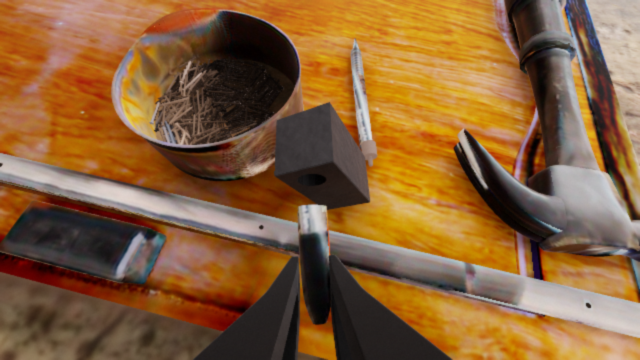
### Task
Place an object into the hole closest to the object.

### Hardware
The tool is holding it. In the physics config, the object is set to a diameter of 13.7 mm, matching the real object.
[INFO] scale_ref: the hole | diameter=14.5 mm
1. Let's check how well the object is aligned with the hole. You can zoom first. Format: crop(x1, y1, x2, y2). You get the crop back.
crop(200, 140, 390, 330)
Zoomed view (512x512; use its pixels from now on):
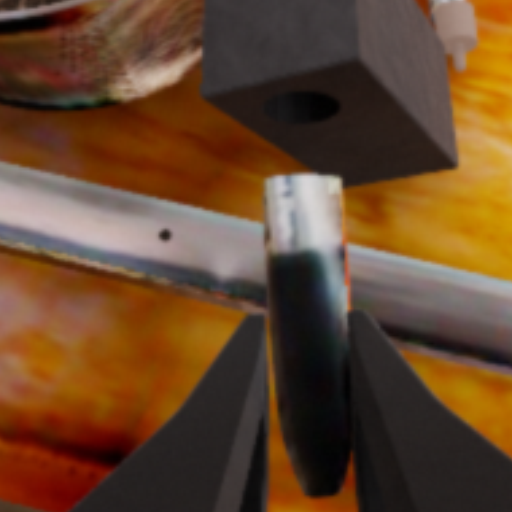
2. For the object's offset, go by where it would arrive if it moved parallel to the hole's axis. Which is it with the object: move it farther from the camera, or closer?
Move it farther from the camera, 2 mm.
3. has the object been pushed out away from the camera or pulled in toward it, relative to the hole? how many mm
pulled in toward the camera, 2 mm
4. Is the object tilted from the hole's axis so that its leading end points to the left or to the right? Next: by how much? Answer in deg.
1 degree left
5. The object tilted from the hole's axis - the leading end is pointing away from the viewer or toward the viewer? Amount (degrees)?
10 degrees toward
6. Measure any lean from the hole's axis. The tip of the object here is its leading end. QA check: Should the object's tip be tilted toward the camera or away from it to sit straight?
The tip should be tilted 10° away from the camera.
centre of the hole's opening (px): [301, 108]
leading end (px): [302, 178]
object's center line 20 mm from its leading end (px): [307, 300]
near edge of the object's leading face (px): [302, 172]
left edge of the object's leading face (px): [262, 180]
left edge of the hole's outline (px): [261, 109]
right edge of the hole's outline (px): [341, 107]
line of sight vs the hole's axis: 66 degrees
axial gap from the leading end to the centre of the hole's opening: 14 mm
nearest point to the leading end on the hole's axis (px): [303, 183]
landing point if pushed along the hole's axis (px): [300, 102]
